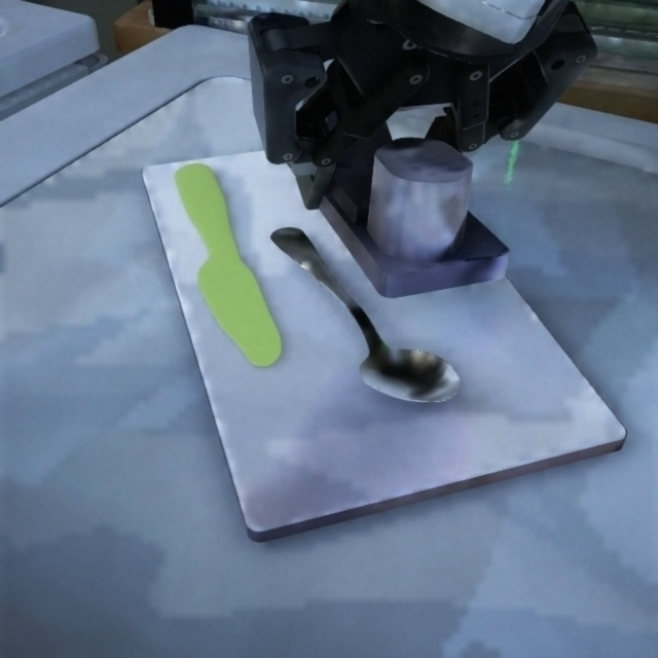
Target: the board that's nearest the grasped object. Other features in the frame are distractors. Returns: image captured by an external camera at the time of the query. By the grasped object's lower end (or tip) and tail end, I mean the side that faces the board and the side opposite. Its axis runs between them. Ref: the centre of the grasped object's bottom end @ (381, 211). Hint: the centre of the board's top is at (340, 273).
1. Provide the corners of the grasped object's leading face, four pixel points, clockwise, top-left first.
(278, 156), (381, 147), (512, 280), (382, 298)

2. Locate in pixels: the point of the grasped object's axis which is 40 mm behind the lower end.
(391, 130)

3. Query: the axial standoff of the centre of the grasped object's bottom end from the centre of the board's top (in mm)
33 mm

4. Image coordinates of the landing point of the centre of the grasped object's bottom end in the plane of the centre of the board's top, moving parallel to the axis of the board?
(378, 268)

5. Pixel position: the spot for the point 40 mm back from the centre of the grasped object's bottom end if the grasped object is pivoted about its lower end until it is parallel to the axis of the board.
(386, 133)

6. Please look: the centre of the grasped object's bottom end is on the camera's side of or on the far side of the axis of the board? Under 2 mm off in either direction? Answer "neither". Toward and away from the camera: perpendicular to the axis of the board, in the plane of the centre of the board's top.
Far side

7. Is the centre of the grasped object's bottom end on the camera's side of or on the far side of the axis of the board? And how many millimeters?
Far side, 6 mm

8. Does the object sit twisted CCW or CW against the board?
It sits twisted 2° CCW.

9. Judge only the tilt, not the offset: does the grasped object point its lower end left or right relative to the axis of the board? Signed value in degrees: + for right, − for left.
-3

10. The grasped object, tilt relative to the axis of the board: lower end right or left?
Left

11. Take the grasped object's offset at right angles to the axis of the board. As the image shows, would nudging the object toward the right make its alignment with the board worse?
Yes

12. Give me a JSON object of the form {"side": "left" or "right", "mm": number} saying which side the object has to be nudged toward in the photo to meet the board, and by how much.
{"side": "left", "mm": 19}

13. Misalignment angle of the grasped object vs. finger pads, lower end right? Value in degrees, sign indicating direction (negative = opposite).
-1

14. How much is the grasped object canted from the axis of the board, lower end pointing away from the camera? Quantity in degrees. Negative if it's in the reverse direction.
-5

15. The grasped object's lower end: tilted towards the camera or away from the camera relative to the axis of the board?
Towards

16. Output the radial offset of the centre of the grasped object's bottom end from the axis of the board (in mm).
20 mm
